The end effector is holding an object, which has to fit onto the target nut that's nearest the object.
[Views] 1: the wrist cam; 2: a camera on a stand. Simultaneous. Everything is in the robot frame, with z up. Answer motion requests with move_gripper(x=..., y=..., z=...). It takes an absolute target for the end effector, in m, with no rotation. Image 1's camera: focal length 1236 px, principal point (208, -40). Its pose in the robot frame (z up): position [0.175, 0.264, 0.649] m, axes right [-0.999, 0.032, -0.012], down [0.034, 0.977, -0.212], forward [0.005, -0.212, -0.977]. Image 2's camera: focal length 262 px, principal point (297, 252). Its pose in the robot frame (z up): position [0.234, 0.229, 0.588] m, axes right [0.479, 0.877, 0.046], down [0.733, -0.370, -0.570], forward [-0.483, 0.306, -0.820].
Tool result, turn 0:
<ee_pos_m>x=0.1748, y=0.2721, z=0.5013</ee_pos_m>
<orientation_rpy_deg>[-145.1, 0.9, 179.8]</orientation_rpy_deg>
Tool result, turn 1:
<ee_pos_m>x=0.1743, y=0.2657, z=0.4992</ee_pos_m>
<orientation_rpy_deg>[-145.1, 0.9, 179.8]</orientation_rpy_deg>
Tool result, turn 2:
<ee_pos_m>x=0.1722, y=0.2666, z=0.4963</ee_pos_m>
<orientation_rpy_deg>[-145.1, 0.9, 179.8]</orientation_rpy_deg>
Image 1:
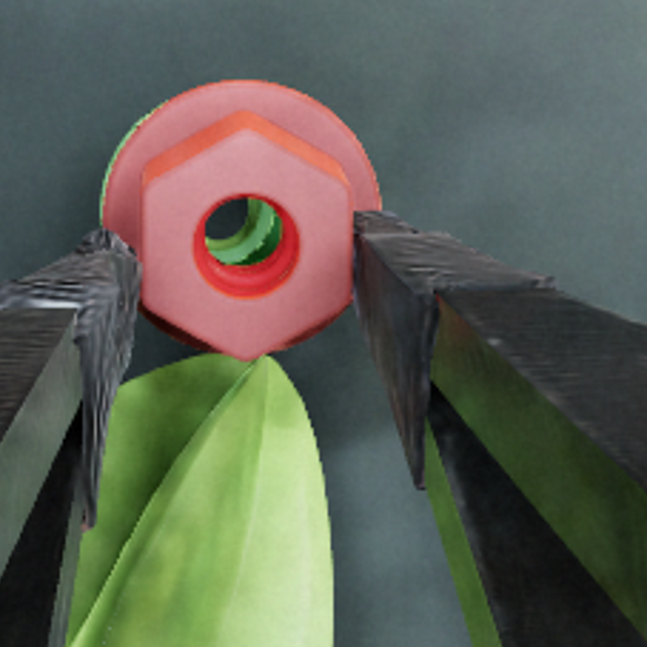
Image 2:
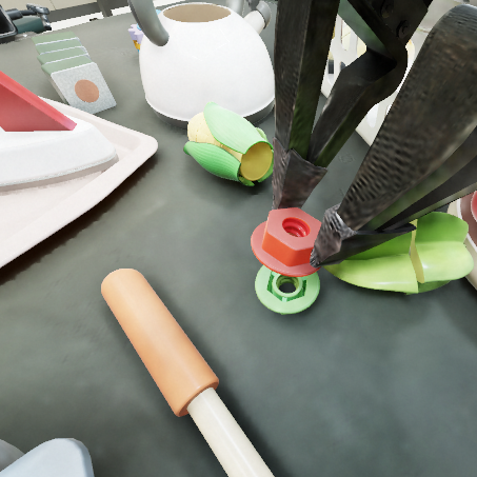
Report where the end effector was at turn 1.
x=0.1743, y=0.2657, z=0.4992
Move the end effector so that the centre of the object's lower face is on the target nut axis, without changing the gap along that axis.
move_gripper(x=0.1752, y=0.2650, z=0.4963)
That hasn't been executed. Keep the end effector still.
move_gripper(x=0.1722, y=0.2666, z=0.4963)
